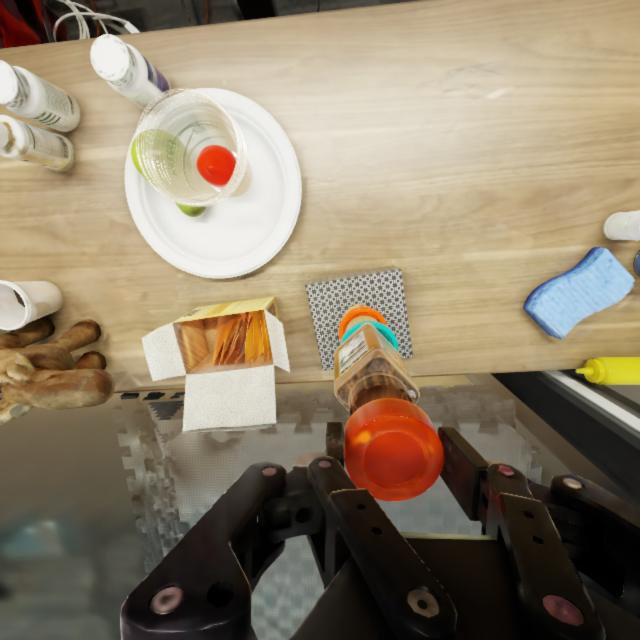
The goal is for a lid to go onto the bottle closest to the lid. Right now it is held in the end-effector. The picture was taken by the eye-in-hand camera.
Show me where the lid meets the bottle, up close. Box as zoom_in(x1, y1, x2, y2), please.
zoom_in(300, 340, 500, 540)
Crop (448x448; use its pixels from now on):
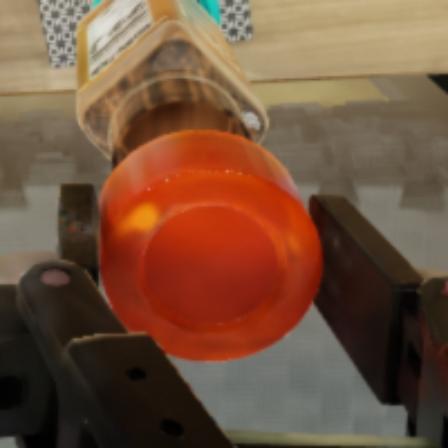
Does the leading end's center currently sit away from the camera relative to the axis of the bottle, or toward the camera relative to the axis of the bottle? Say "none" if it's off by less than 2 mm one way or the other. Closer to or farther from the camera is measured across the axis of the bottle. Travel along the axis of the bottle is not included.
toward
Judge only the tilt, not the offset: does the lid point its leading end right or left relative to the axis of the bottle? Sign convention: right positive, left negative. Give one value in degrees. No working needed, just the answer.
-1
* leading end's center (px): (198, 224)
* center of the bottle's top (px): (183, 162)
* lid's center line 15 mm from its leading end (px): (211, 268)
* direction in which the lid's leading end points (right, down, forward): [0.02, -0.23, 0.97]
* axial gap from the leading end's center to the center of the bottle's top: 34.1 mm
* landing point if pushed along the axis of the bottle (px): (177, 147)
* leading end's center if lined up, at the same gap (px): (204, 242)
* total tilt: 1°
